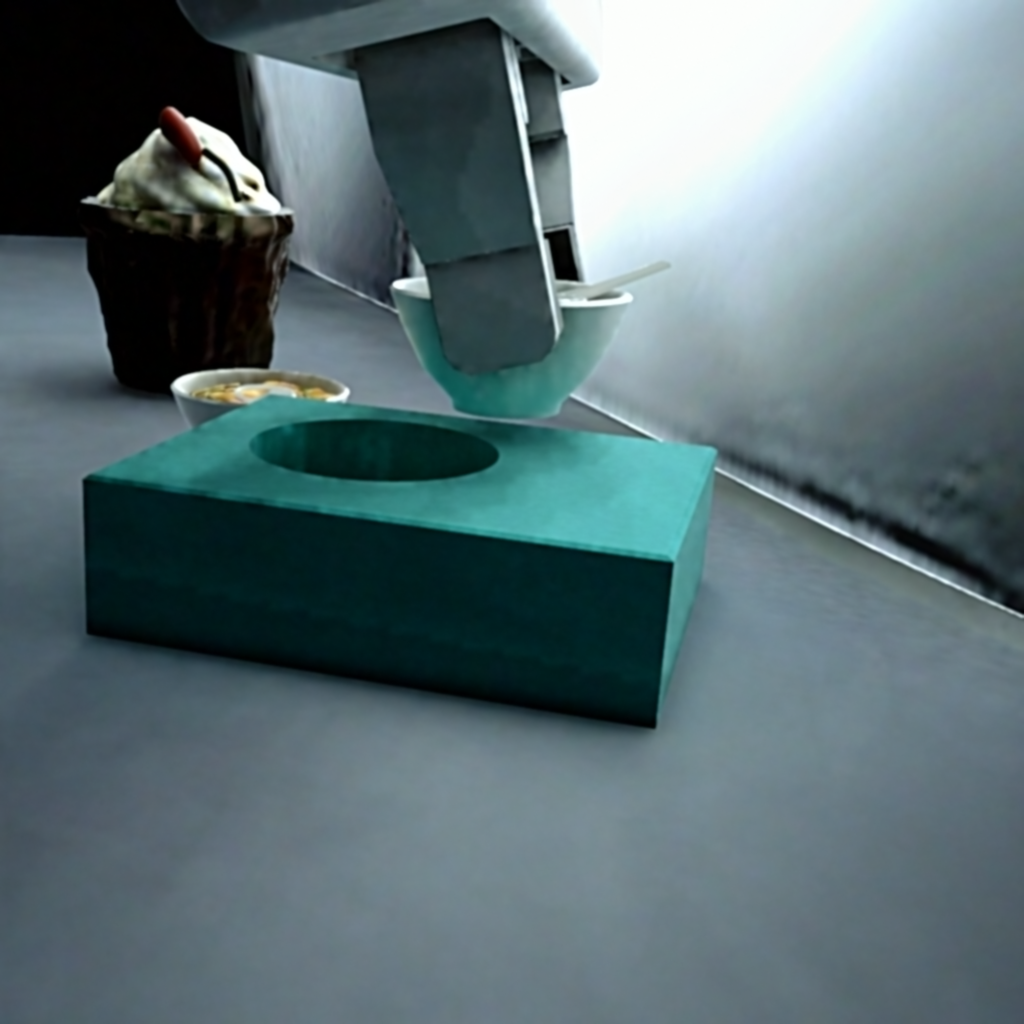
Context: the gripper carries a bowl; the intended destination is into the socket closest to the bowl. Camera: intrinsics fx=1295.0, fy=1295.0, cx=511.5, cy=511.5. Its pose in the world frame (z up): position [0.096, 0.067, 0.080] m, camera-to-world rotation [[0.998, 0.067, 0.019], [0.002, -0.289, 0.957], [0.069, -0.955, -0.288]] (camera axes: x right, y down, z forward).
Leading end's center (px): (506, 408)
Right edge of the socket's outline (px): (499, 454)
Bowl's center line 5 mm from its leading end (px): (507, 381)
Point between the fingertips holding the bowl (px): (530, 346)
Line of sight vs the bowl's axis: 79°
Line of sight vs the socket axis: 76°
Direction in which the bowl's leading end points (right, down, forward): [-0.04, 0.96, 0.27]
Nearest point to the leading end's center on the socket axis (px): (376, 422)
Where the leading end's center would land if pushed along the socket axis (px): (504, 432)
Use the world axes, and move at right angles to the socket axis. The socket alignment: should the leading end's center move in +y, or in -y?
-y
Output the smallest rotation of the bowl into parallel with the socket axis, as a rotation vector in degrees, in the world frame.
[1, 1, 0]
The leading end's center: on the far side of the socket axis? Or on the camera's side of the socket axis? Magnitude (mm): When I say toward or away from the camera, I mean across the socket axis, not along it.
Far side, 16.7 mm
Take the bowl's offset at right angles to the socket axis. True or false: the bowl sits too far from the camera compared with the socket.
True
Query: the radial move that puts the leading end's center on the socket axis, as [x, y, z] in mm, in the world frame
[-21.9, -17.5, 0.0]
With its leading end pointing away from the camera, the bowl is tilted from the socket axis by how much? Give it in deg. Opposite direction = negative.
-1
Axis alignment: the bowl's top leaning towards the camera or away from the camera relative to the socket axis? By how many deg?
Away, 1°
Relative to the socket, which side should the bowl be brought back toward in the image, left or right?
Left
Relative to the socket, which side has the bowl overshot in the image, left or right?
Right
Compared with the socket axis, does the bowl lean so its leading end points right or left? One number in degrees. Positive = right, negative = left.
1
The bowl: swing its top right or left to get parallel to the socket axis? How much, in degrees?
Right, 1°
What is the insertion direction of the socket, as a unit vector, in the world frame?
[0.00, 0.00, -1.00]
